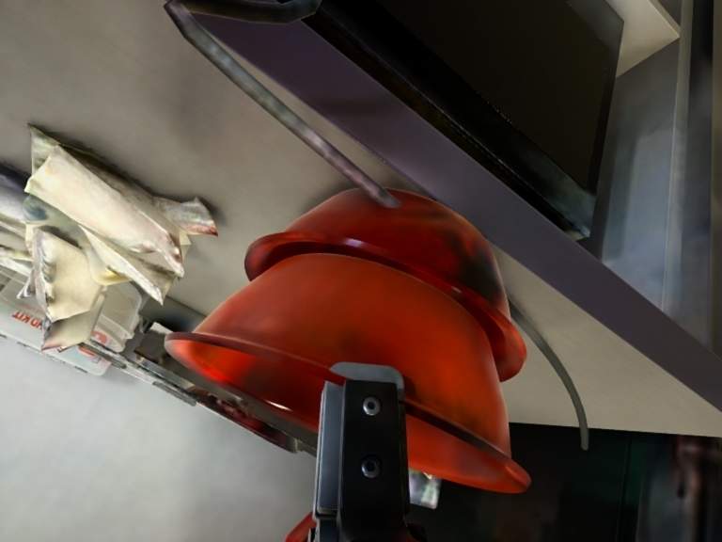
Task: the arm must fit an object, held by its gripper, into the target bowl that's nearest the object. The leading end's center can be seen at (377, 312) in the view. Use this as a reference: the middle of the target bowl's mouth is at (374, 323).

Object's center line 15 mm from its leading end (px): (367, 339)
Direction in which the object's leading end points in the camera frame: [0.34, -0.83, 0.44]
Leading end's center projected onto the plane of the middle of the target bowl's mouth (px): (380, 305)
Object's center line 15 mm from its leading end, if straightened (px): (367, 339)
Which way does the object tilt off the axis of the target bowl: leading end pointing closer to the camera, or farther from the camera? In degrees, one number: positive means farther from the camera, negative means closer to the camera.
0
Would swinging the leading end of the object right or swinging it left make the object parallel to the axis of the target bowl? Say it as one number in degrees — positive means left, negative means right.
-1
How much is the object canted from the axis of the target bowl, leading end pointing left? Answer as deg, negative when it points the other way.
+1
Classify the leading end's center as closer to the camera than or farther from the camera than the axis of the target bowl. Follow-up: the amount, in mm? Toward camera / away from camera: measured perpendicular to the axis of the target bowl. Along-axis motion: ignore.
28.1 mm closer
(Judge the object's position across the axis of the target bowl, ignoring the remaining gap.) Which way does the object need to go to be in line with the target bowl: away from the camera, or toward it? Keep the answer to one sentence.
It needs to go away from the camera.
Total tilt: 1°
